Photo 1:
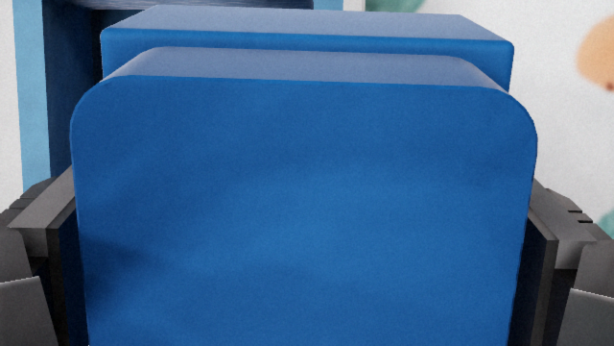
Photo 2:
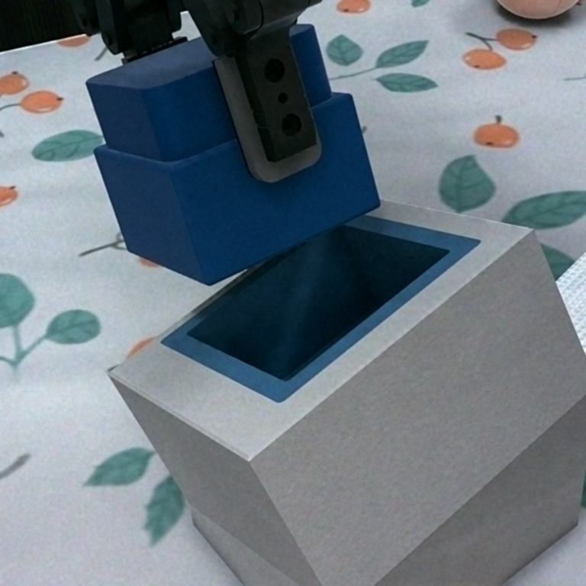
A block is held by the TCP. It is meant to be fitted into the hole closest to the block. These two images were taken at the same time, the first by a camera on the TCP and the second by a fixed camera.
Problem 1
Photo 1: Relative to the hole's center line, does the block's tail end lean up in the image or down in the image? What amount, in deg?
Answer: 11 degrees down
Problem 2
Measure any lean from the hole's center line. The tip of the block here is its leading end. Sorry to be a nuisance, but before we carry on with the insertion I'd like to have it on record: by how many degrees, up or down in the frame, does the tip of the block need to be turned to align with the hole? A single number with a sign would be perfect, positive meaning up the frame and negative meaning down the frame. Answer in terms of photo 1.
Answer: -11°
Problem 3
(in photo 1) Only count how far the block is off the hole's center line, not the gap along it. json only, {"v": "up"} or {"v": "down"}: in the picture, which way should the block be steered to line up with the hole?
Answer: {"v": "up"}
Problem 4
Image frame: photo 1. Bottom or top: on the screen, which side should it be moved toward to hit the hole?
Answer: top
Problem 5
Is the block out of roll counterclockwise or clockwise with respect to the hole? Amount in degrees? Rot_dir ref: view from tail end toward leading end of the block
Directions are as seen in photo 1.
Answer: 1 degree clockwise
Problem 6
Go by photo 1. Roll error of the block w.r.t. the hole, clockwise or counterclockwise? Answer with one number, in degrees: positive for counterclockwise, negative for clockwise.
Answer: -1
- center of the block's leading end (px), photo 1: (304, 156)
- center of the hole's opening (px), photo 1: (180, 132)
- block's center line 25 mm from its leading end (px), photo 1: (302, 199)
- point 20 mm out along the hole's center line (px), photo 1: (162, 140)
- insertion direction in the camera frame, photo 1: [0.00, -0.15, 0.99]
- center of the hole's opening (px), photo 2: (312, 294)
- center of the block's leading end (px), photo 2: (250, 231)
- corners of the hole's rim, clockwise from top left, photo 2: (184, 334), (333, 222), (451, 250), (286, 382)
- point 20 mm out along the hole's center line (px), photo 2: (284, 240)
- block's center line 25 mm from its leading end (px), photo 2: (228, 158)
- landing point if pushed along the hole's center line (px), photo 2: (272, 271)
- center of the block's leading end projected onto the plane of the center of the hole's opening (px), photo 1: (304, 148)
